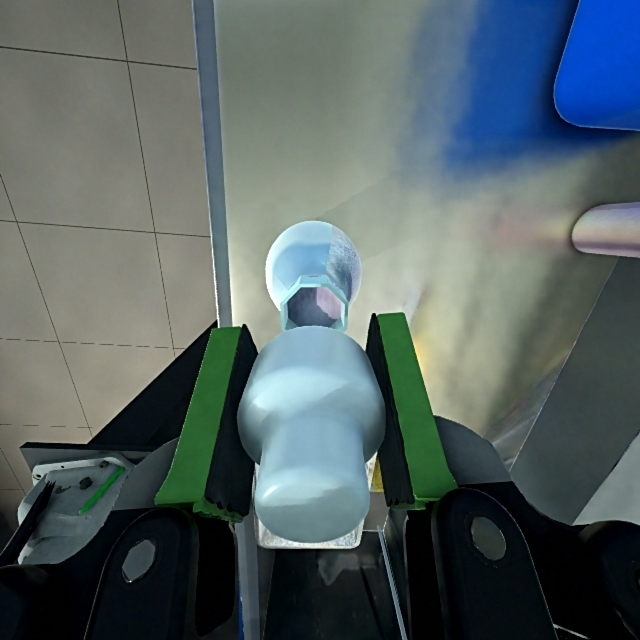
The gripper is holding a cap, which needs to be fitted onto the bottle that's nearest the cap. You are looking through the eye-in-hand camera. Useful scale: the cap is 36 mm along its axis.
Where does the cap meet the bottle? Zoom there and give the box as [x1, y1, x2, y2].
[170, 230, 510, 570]
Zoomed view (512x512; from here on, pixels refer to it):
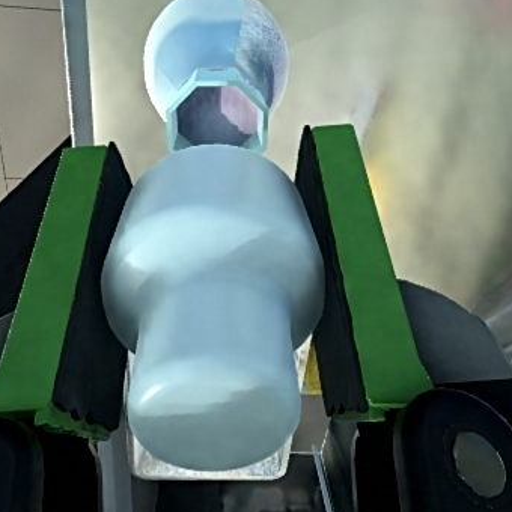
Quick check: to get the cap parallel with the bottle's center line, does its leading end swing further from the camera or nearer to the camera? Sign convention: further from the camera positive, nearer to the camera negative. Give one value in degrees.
+1
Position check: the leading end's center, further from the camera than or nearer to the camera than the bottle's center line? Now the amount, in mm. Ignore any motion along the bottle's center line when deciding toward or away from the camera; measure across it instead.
7.5 mm further
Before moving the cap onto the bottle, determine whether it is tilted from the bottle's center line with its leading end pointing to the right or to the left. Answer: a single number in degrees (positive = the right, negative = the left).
0
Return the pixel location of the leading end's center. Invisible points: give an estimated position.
(214, 221)
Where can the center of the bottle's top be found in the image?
(217, 131)
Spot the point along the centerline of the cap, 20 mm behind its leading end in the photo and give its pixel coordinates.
(215, 304)
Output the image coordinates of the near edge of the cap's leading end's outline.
(214, 141)
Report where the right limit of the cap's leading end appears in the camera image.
(302, 220)
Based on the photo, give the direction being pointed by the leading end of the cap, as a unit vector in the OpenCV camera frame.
[-0.03, -0.38, 0.92]
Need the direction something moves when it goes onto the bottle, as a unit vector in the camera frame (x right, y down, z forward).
[-0.03, -0.36, 0.93]
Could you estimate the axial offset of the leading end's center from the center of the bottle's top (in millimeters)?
30.9
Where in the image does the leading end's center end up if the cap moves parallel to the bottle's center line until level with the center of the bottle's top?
(215, 156)
